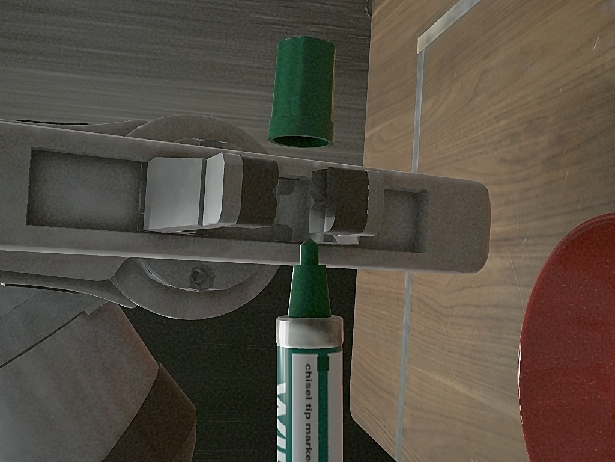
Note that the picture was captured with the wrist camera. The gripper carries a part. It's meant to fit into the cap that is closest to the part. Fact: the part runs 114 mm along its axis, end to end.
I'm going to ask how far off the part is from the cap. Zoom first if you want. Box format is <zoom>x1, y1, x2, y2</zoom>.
<zoom>180, 80, 480, 380</zoom>
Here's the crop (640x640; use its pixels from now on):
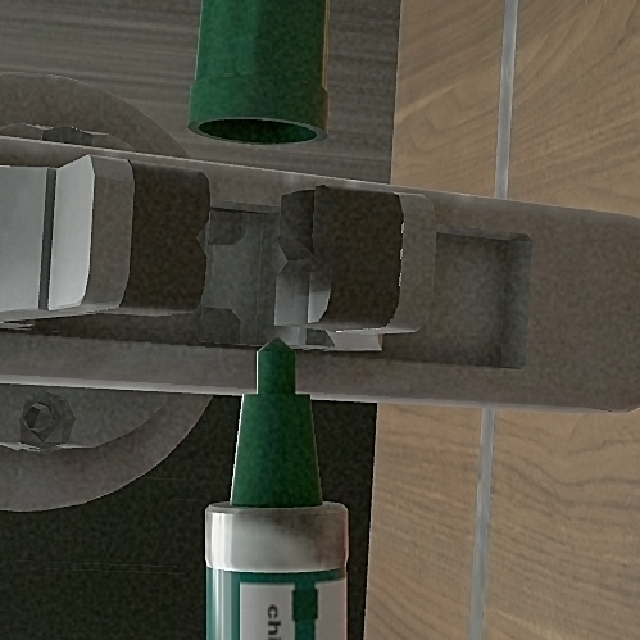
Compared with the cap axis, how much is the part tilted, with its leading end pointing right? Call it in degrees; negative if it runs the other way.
-4
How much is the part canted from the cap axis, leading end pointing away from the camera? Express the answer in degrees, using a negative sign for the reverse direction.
0
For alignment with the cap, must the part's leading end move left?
Yes
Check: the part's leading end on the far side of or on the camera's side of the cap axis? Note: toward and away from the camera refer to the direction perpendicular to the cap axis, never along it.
Camera's side
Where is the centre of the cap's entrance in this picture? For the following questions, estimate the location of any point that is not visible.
(257, 131)
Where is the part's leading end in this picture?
(276, 335)
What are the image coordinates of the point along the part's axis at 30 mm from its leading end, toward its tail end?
(276, 590)
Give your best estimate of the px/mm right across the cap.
8.0
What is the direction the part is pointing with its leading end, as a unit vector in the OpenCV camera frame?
[0.00, -1.00, 0.06]
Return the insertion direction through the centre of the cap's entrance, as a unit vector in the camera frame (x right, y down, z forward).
[0.06, -1.00, 0.06]
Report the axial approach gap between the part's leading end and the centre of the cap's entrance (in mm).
25.9 mm
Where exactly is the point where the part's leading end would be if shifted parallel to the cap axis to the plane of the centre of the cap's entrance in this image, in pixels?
(289, 120)
